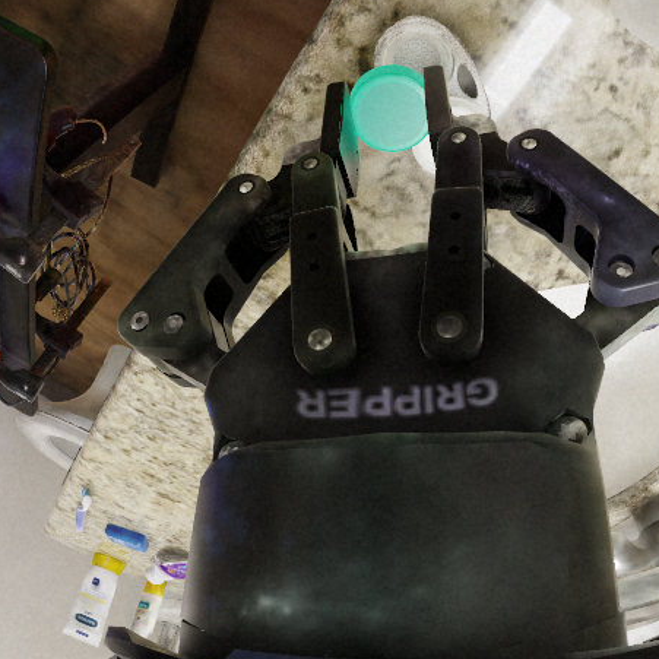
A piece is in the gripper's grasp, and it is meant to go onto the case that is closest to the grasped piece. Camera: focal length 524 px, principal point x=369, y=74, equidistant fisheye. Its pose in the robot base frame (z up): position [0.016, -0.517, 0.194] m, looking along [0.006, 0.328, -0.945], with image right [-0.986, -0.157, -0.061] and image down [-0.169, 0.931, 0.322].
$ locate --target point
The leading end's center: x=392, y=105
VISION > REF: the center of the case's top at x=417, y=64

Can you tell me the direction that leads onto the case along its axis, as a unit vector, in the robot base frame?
[0.00, 0.00, -1.00]
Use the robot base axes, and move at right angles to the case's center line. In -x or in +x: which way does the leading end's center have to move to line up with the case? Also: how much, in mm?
-x, 6.5 mm
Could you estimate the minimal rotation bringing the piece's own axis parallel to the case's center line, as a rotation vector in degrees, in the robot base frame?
[0, 0, 0]
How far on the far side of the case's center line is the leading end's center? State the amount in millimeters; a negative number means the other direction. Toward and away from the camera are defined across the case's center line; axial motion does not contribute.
13.9
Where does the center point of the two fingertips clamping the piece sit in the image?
x=389, y=96
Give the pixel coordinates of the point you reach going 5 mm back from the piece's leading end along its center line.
x=392, y=110
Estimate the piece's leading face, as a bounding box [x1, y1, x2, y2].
[349, 64, 435, 143]
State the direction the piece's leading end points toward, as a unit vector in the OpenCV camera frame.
[0.06, -0.33, 0.94]
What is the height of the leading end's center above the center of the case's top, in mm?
4.6 mm
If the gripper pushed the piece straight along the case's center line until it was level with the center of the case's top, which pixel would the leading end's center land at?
x=392, y=100
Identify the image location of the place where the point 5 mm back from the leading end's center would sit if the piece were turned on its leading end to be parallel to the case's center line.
x=392, y=110
